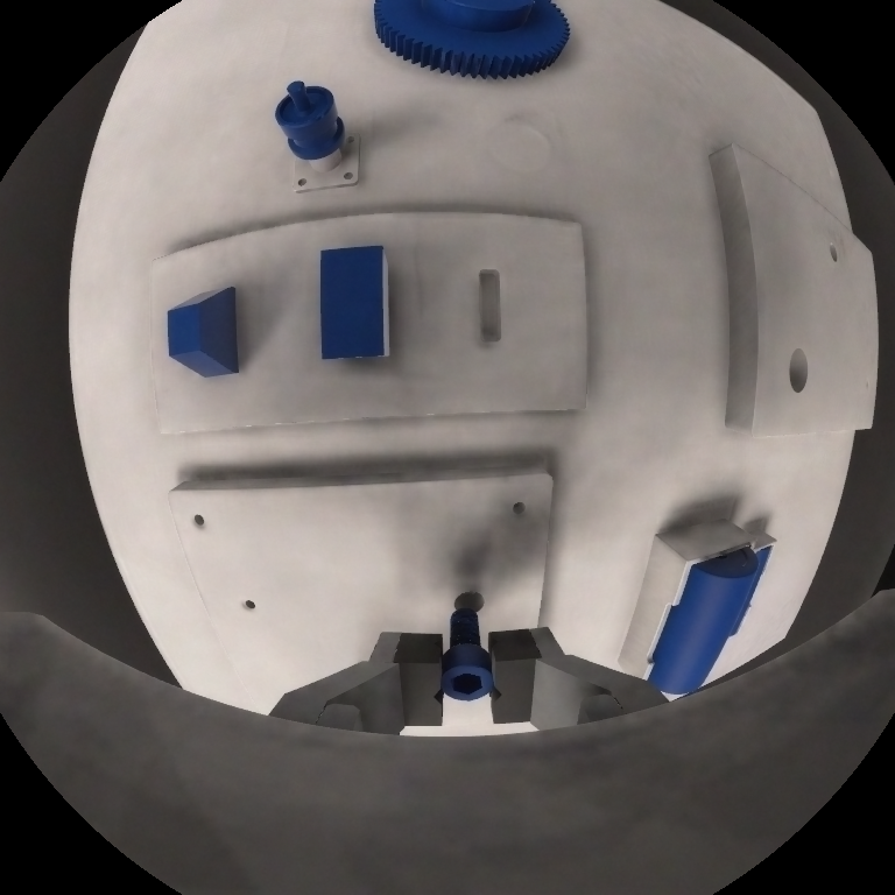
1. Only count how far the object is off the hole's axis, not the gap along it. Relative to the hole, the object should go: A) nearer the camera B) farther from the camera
A

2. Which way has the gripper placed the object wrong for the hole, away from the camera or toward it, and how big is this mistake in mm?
Away from the camera, 2.0 mm.

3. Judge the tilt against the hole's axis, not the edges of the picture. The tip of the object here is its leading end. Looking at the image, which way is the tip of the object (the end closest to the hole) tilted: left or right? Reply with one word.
right

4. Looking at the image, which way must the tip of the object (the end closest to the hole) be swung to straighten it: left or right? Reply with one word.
left

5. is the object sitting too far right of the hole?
no

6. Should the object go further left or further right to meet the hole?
right

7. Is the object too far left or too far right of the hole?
left

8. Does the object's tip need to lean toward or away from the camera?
It needs to lean toward the camera.

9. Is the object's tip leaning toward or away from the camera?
It's leaning away from the camera.
